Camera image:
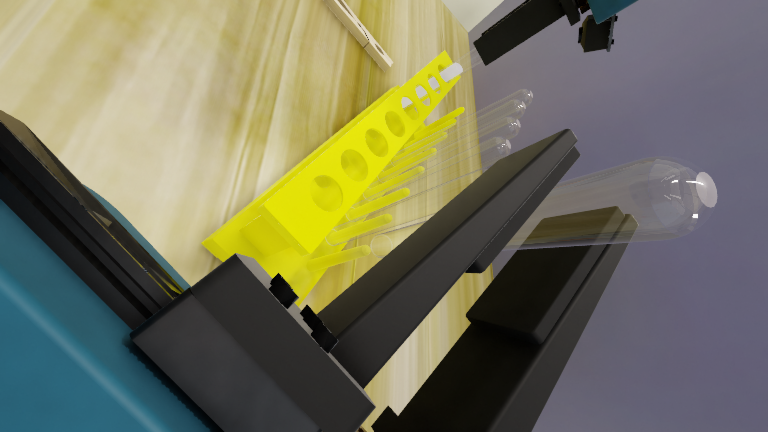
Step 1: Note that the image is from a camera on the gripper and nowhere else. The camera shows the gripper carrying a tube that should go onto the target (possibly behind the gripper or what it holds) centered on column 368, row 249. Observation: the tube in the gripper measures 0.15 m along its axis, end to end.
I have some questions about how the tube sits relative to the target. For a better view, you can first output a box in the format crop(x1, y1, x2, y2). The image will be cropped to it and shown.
crop(340, 210, 440, 310)
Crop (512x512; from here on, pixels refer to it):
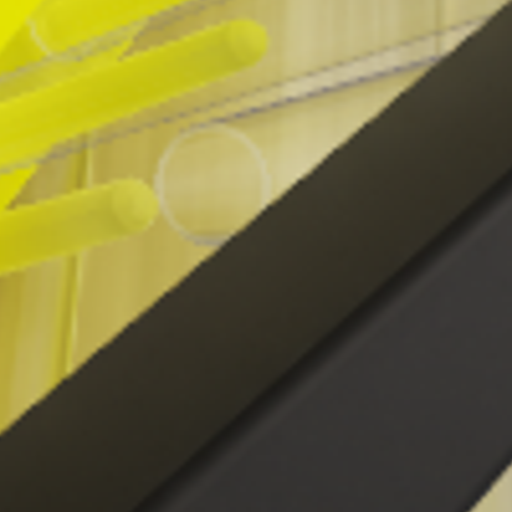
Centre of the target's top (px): x=148, y=201

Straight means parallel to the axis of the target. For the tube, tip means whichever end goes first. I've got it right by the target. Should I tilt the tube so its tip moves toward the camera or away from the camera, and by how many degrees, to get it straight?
Tip toward the camera, 24°

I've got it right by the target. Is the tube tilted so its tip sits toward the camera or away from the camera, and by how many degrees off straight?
Tip away from the camera, 24°
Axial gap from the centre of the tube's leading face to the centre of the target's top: 4.4 mm
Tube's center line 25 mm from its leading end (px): x=294, y=170
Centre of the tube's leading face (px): x=213, y=184
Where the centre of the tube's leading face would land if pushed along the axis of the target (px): x=189, y=191

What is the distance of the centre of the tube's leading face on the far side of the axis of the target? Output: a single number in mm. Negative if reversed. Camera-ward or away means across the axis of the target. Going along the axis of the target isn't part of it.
7.0

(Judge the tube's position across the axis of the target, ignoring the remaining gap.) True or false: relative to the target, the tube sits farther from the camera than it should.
True
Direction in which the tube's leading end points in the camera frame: [-0.35, 0.15, 0.92]

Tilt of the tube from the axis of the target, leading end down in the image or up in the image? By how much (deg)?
Up, 2 deg
